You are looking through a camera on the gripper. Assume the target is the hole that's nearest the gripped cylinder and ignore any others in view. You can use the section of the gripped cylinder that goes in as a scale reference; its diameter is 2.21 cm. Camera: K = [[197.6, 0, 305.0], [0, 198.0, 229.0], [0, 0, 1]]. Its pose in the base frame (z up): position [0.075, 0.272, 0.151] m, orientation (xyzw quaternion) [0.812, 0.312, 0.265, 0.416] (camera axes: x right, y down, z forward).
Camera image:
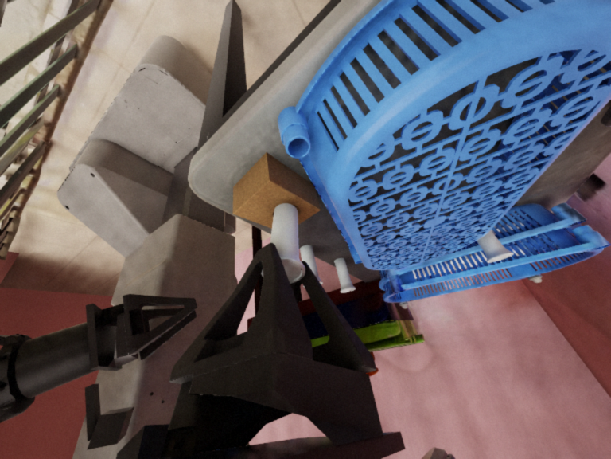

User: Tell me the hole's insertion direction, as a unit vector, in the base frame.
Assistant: [0.00, 0.00, -1.00]

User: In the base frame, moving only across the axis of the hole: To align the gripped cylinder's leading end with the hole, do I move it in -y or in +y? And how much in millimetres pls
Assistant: -y, 5.2 mm

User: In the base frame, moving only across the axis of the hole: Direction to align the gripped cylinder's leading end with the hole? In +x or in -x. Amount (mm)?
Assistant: +x, 6.9 mm

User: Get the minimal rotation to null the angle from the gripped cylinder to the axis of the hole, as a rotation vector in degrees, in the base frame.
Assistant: [4, 16, 0]

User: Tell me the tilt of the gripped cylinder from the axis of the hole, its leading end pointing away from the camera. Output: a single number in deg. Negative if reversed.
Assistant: 15

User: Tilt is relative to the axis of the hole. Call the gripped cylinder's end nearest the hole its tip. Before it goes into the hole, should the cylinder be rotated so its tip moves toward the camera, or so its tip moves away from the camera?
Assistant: It should be rotated so its tip moves toward the camera.

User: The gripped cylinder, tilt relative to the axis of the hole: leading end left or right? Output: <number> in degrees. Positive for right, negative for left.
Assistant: 7

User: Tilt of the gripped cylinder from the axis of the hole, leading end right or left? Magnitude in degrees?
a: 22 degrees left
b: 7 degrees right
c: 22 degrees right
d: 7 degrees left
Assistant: b

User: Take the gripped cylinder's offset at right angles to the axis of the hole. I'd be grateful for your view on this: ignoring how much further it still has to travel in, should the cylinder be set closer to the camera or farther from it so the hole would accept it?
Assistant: farther

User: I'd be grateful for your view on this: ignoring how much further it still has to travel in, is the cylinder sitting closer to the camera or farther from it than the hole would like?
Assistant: closer

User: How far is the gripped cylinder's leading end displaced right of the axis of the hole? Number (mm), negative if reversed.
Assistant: -0.8

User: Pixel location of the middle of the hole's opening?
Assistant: [286, 213]

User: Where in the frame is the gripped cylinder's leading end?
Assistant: [285, 212]

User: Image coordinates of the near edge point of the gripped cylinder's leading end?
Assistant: [284, 202]

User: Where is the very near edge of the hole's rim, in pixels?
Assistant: [285, 204]

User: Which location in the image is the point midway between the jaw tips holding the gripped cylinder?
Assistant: [283, 256]

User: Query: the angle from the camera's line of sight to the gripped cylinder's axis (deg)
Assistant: 39 degrees

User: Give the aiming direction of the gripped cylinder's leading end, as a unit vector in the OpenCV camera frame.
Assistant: [-0.04, -0.70, 0.72]

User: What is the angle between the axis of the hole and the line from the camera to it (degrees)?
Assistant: 54 degrees

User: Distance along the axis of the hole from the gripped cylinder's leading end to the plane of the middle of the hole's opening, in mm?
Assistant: 4.7 mm

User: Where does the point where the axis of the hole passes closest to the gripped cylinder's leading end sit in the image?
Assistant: [287, 217]

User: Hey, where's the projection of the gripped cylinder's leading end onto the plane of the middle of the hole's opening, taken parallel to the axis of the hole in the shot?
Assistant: [285, 208]
